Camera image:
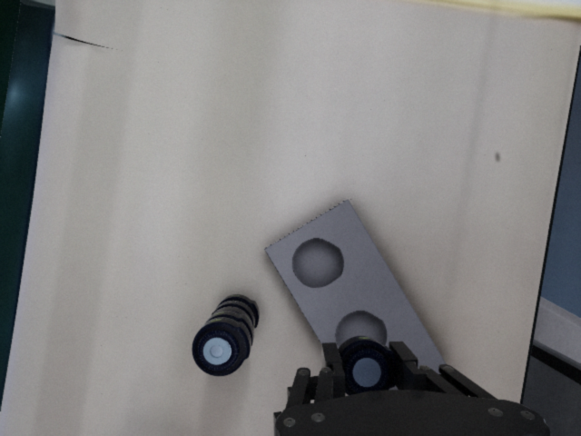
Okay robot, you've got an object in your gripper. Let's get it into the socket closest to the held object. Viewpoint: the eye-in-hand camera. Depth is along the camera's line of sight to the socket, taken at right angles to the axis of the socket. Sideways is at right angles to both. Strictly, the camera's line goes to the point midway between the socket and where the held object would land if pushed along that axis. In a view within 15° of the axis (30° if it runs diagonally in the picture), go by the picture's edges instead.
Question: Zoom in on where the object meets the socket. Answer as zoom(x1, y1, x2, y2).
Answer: zoom(300, 260, 450, 410)
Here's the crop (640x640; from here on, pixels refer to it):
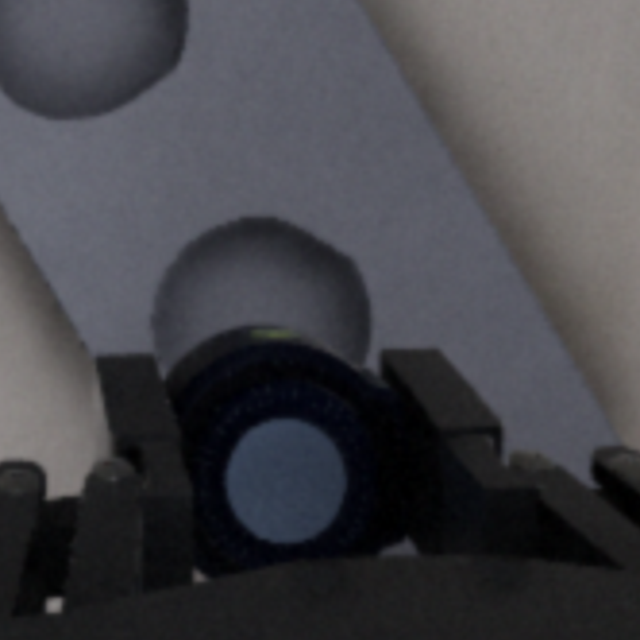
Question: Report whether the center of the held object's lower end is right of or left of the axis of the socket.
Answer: left
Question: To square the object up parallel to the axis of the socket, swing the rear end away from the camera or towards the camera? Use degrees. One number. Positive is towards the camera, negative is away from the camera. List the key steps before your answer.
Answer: Leading end at [270, 445]
10 mm back along its center line: [289, 474]
If it were straight, that would be at [287, 481]
The difference has a component of 5.8 px towards the camera
At about 8.62 px/mm, that's 5.8 / 8.62 = 0.7 mm
Its rear end leans asin(0.7 / 10) = 4° that way, so its leading end points away from the camera
Answer: -4
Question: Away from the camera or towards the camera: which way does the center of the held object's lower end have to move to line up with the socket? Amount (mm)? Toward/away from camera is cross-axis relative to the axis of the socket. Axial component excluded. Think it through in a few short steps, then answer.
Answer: Leading end at [270, 445], socket at [262, 322]
Gap along the axis ≈ 64.4 mm
Pushed straight in, it lands at [189, 281]
Its miss has a component of 71.4 px towards the camera
Scale that way ≈ 6.09 px/mm
Offset = 71.4 / 6.09 = 11.7 mm
Answer: away, 11.7 mm
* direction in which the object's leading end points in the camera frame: [-0.02, 0.07, 1.00]
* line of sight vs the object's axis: 21°
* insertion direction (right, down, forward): [0.00, -0.01, 1.00]
